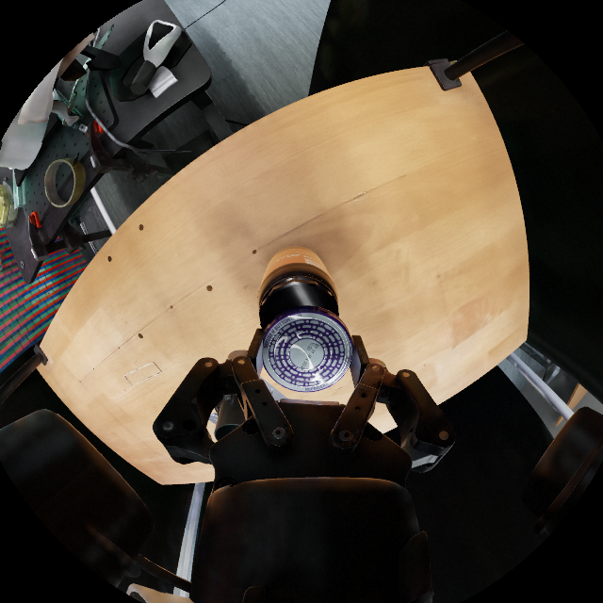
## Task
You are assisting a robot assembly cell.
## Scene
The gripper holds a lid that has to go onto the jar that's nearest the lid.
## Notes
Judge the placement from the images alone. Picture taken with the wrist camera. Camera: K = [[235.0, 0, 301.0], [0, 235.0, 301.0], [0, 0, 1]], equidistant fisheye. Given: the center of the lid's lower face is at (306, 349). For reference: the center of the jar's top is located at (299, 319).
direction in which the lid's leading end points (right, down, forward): [0.01, -0.24, 0.97]
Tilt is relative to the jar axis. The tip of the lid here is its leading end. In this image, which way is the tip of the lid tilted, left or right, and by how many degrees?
Right, 2.4 degrees
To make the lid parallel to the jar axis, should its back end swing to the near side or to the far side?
far side
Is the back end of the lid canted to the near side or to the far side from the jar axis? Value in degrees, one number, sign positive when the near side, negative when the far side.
8.7
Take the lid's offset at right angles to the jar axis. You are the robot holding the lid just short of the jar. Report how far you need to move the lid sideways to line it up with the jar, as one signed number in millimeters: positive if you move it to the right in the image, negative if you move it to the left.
-3 mm
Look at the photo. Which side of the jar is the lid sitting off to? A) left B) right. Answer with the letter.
B
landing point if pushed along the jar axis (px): (305, 340)
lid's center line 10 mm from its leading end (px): (306, 355)
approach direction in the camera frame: [-0.05, -0.38, 0.92]
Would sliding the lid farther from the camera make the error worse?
Yes
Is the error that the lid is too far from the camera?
Yes
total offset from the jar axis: 19 mm
